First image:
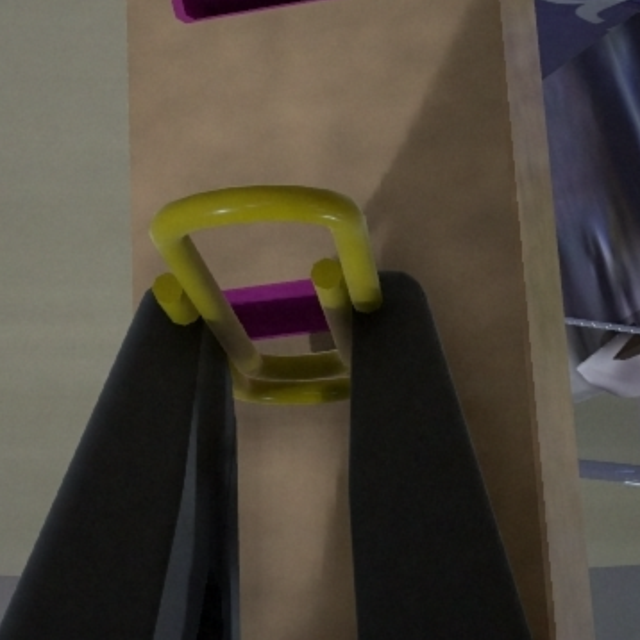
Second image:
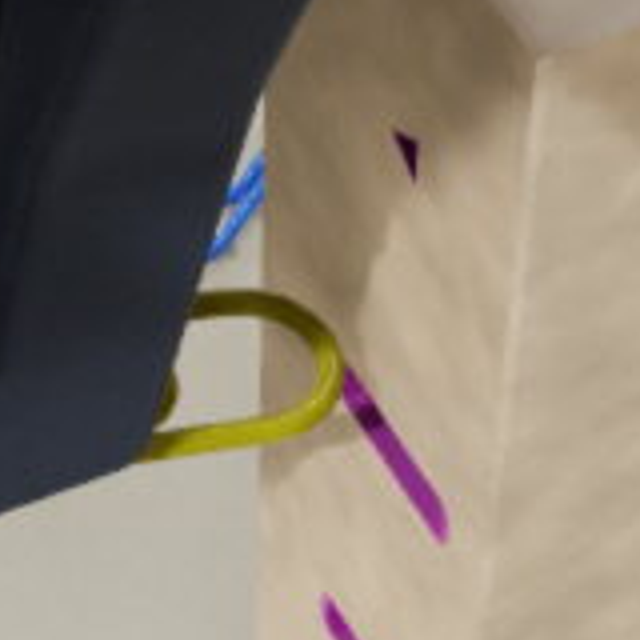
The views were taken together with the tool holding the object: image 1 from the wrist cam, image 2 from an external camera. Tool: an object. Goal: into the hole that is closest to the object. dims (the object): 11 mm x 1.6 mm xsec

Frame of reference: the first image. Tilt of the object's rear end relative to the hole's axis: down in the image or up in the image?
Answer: down
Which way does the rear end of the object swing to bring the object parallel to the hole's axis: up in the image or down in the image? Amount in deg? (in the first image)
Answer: up, 6°
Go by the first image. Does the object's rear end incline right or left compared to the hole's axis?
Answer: right
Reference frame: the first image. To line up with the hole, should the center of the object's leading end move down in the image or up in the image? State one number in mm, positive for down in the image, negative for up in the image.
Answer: -7
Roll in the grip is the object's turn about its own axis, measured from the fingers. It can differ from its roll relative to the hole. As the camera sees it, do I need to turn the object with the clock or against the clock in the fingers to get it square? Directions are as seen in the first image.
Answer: with
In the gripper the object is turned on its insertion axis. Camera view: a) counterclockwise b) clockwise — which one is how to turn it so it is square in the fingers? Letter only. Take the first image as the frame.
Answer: b
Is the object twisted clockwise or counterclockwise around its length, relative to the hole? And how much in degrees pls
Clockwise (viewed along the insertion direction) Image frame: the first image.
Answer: 0°
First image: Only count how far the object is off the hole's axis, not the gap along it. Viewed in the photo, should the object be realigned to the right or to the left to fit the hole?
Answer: Left
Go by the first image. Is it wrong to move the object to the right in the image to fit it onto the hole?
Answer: Yes
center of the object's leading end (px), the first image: (317, 393)
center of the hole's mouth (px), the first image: (282, 309)
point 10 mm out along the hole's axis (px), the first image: (239, 264)
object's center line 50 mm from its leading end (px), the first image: (227, 204)
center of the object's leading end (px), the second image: (340, 351)
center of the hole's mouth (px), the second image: (388, 445)
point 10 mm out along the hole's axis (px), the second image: (229, 507)
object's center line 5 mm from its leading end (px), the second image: (254, 363)
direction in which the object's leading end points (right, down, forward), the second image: [0.88, -0.15, 0.45]
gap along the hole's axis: 2 mm
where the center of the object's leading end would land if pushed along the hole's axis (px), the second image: (371, 340)
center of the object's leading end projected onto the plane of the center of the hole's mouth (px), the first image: (324, 400)
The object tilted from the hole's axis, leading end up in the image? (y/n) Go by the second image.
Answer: no
